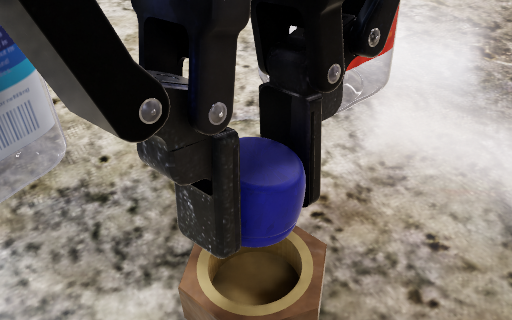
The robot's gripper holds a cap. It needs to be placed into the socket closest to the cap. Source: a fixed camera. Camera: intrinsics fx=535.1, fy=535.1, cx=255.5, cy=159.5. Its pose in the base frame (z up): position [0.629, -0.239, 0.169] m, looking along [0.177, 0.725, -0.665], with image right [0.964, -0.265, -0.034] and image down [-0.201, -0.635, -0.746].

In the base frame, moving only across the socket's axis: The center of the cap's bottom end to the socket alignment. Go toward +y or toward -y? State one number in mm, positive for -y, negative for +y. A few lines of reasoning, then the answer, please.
Move to the right ≈ 1.1 mm, along [0.98, -0.21, 0.00]
Move further from the camera ≈ -1.3 mm, along [0.21, 0.98, 0.00]
y: 1.1 × -0.21 + -1.3 × 0.98 = -1.5 mm
Answer: 1.5

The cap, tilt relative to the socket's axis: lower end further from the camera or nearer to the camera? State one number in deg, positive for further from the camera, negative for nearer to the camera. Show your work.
Lower end at (248, 215)
20 mm back along its center line: (256, 166)
If it were straight, that would be at (245, 169)
The difference has a component of 2.9 px further from the camera
At about 2.29 px/mm, that's 2.9 / 2.29 = 1.3 mm
Its tail end leans asin(1.3 / 20) = 4° that way, so its lower end points nearer to the camera
Answer: -4

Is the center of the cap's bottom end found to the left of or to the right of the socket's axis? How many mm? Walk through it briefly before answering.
Lower end at (248, 215), socket at (254, 264)
Gap along the axis ≈ 24.0 mm
Pushed straight in, it lands at (251, 261)
Its miss has a component of 3.1 px to the left
Scale that way ≈ 2.87 px/mm
Offset = 3.1 / 2.87 = 1.1 mm
Answer: Left, 1.1 mm

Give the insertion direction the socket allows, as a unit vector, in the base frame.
[0.00, 0.00, -1.00]

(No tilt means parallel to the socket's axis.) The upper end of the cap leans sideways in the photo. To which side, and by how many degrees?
Right, 10°

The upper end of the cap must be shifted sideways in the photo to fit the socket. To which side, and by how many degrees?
Left, 10°

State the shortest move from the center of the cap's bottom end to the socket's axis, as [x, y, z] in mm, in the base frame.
[0.8, -1.5, 0.0]

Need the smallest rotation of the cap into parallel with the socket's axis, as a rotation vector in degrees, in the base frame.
[1, -10, 0]

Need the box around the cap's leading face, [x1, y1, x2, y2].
[201, 184, 294, 250]

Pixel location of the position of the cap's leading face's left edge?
(201, 212)

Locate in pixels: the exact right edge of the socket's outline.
(301, 261)

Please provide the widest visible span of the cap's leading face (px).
94 px

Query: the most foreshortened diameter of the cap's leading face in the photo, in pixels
65 px

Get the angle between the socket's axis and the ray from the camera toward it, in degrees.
37°

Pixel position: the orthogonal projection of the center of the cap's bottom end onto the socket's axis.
(252, 218)

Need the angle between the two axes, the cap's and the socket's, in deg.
10°
